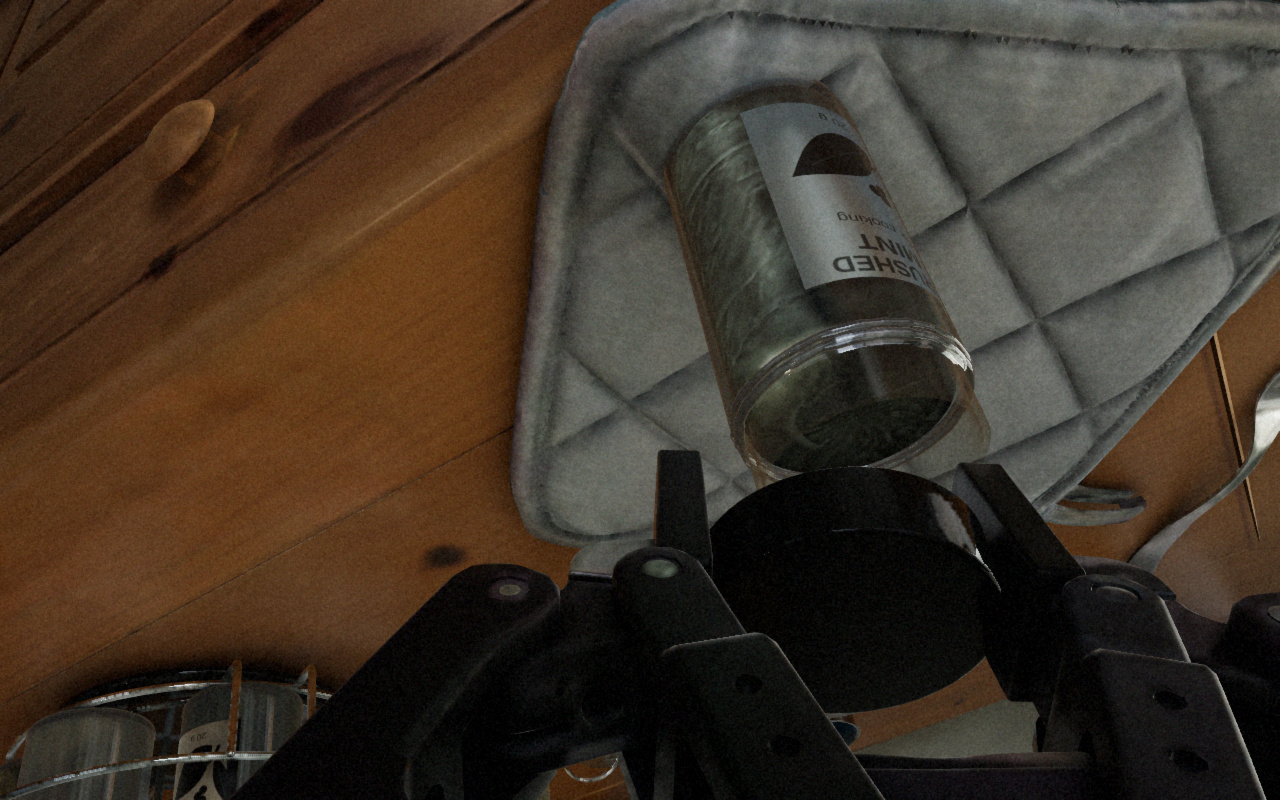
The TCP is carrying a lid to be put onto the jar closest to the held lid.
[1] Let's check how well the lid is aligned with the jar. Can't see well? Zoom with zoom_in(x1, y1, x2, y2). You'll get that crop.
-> zoom_in(560, 80, 1280, 800)
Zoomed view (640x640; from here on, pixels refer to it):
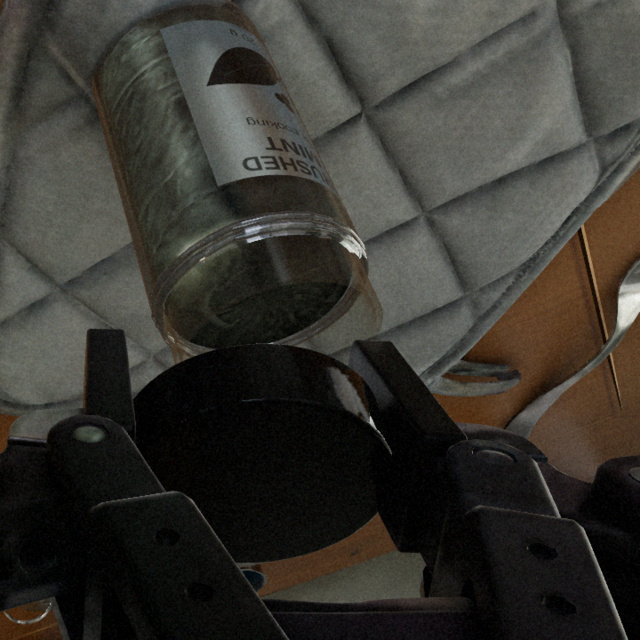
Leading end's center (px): (247,433)
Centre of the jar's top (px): (279,346)
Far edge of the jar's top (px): (293,394)
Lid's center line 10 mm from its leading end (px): (256,479)
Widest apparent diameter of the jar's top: 215 px
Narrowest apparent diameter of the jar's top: 111 px
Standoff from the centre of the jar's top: 18 mm
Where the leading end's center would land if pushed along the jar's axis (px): (222,352)
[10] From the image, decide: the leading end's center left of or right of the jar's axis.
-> Left
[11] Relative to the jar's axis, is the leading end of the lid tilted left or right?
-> Right
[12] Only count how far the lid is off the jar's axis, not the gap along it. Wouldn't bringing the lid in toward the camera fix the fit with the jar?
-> No
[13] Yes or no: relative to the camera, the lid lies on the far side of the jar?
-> No
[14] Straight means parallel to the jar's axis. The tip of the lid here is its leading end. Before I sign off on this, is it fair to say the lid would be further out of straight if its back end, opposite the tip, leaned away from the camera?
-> No
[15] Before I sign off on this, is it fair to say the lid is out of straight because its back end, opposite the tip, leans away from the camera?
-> No
